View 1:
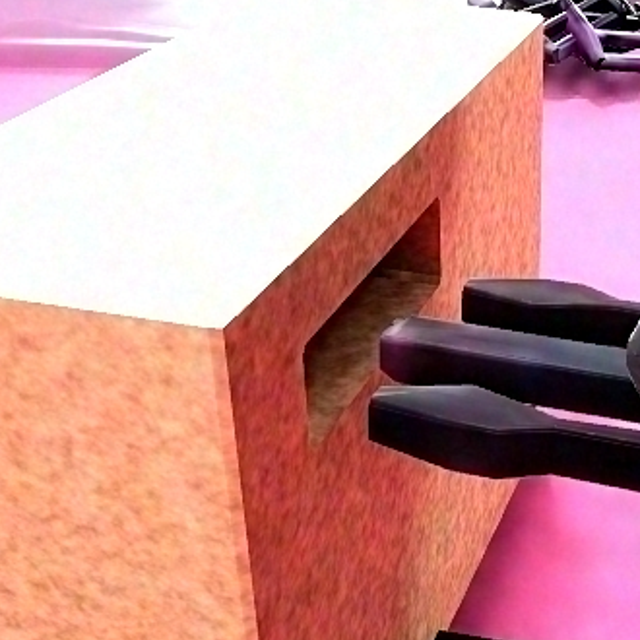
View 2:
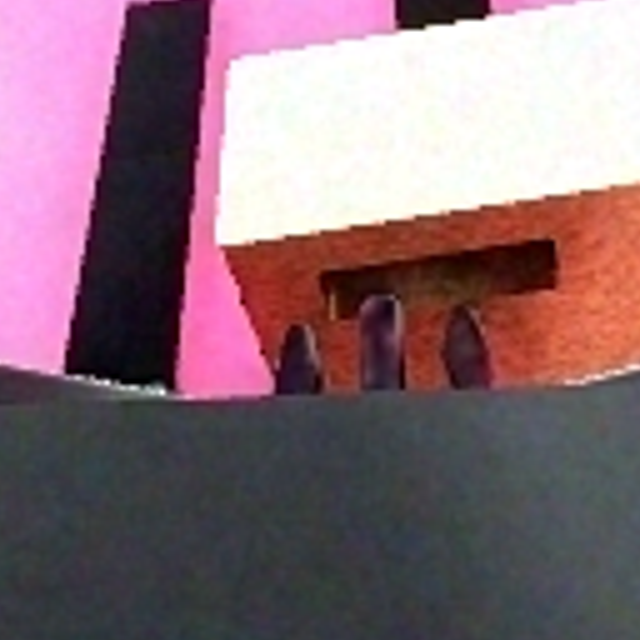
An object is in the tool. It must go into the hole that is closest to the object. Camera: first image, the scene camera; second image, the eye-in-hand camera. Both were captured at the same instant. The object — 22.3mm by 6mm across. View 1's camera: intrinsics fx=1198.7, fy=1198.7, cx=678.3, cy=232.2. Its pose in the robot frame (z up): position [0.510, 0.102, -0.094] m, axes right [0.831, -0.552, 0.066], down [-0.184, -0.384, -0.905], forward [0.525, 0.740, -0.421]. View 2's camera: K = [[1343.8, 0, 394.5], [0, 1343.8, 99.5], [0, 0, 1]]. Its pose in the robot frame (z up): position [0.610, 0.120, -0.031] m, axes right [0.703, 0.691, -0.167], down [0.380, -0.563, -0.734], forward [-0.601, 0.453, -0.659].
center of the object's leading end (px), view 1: (388, 345)
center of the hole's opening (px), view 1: (382, 310)
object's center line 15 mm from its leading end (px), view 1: (608, 382)
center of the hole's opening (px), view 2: (440, 280)
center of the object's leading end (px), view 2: (381, 304)
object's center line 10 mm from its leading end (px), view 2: (384, 387)
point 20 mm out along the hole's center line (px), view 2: (454, 447)
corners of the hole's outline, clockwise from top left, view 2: (315, 273), (554, 237), (561, 288), (332, 322)
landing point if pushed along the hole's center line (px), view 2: (380, 282)
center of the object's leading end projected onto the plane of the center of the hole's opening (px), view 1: (346, 339)
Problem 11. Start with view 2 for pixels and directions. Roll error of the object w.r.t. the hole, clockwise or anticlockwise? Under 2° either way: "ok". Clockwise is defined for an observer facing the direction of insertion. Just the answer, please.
clockwise
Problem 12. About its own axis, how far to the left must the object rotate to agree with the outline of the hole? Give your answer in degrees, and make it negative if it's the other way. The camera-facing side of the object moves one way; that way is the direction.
3
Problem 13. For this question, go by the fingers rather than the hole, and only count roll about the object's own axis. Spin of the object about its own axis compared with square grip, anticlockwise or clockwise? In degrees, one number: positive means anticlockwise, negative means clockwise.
6
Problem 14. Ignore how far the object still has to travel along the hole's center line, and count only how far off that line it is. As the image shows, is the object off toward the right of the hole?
No
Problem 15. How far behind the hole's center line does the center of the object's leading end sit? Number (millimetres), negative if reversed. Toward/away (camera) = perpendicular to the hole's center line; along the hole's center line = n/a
-0.3
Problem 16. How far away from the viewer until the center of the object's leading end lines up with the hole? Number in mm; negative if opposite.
0.3
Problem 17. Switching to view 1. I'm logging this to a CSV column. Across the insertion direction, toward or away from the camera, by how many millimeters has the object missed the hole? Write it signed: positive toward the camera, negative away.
5.7
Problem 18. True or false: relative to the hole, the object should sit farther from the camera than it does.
True
